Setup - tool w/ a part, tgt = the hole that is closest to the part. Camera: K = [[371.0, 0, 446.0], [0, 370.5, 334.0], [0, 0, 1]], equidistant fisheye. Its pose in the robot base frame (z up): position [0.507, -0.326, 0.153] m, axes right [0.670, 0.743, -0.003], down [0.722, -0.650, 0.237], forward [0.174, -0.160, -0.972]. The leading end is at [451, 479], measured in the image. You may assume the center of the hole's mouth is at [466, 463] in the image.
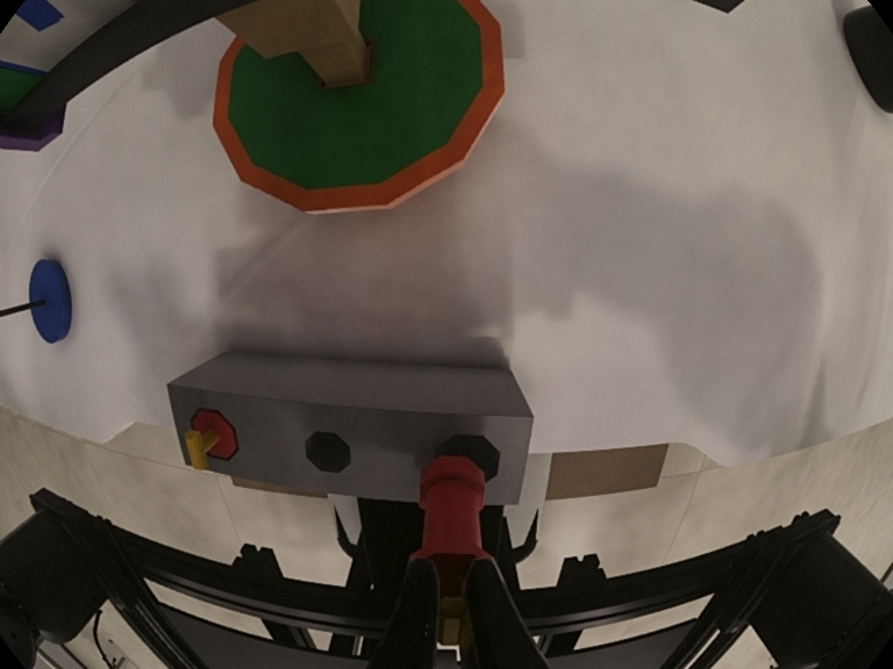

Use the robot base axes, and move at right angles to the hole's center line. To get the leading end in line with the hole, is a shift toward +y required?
yes

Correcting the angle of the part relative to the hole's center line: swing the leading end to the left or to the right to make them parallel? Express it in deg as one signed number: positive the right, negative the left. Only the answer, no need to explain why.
-1

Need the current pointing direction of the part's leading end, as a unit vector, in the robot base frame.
[0.00, 0.01, -1.00]

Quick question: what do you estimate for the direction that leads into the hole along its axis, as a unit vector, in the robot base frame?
[0.00, 0.00, -1.00]

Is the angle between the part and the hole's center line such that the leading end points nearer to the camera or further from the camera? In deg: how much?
0°

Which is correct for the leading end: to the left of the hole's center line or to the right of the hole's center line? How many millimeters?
left, 5 mm

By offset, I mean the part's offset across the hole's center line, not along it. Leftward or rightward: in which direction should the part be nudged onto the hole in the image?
Rightward

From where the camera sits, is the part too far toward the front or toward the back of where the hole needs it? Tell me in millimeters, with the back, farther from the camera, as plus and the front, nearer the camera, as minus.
+1 mm

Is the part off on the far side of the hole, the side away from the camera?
Yes
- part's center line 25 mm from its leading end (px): [451, 535]
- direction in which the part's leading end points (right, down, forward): [0.01, -0.24, 0.97]
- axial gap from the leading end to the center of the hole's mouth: 7 mm
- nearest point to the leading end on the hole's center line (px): [467, 475]
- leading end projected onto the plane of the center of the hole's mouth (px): [451, 467]
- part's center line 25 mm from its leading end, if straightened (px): [452, 534]
